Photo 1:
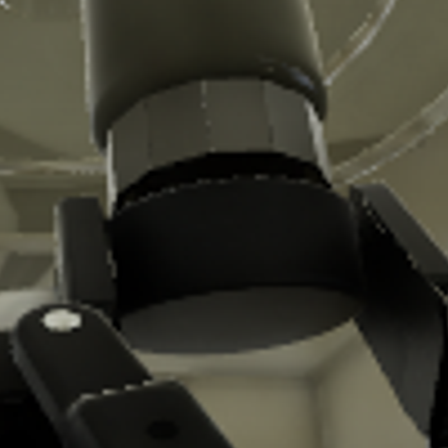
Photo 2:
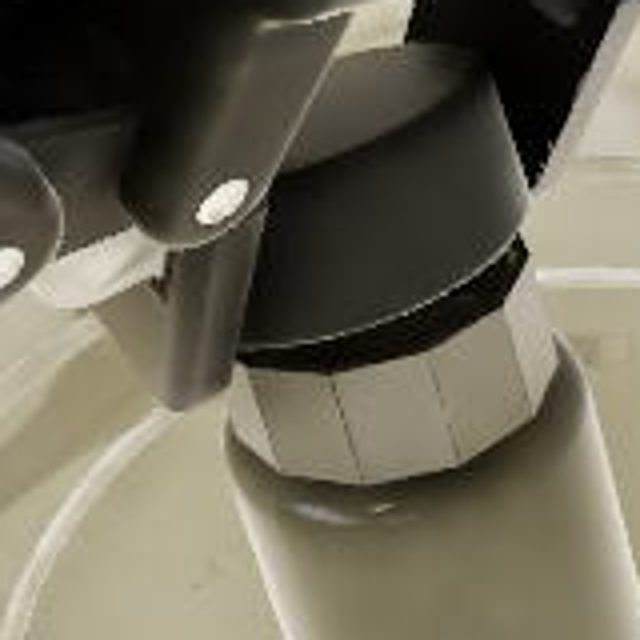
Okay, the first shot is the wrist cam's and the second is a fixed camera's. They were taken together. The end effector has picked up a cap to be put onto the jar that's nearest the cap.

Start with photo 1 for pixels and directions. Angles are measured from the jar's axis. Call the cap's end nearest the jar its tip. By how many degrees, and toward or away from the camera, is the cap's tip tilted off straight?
6 degrees, toward the camera.

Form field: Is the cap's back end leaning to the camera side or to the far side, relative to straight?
The back end leans 6° to the far side.

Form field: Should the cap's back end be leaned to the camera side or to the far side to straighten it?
The back end should be leaned 6° to the camera side.

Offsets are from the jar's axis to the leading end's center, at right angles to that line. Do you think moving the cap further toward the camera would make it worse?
No

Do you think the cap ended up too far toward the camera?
No

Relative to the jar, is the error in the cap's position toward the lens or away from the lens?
Away from the lens
